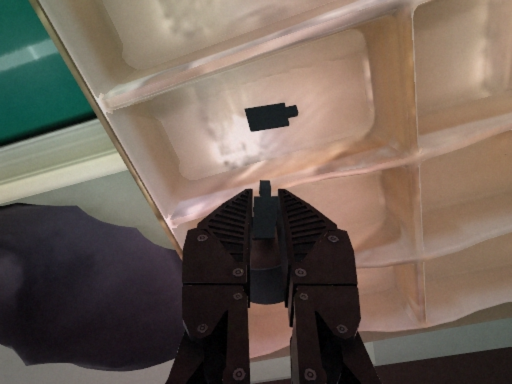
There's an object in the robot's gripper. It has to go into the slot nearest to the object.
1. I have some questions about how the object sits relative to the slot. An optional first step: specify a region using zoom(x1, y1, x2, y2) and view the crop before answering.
zoom(200, 170, 310, 280)
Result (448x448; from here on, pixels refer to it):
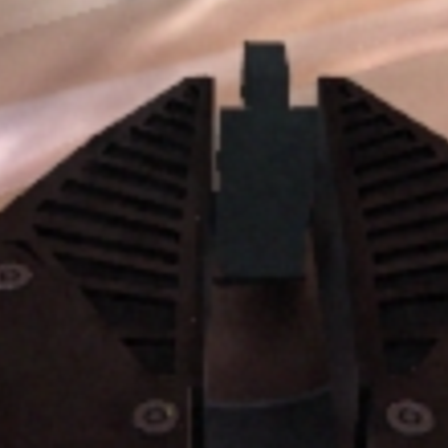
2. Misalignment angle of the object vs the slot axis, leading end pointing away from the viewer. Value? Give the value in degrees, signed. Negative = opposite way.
+2
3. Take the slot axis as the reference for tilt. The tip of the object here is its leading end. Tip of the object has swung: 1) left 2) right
1
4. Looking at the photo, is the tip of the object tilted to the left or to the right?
To the left.
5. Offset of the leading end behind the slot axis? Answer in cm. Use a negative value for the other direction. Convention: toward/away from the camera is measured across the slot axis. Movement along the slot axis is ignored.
0.0
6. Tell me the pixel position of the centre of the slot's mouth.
[259, 279]
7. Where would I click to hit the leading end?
[259, 277]
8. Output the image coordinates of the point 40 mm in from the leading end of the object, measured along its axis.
[269, 55]
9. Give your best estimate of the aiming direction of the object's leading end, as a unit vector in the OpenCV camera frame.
[-0.02, 0.85, 0.52]
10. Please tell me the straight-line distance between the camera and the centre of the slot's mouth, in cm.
19.2 cm
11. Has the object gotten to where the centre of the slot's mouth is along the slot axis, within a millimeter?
yes
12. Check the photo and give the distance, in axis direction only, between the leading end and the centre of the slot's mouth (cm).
0.0 cm
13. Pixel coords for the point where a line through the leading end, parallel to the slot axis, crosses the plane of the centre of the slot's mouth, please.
[259, 279]
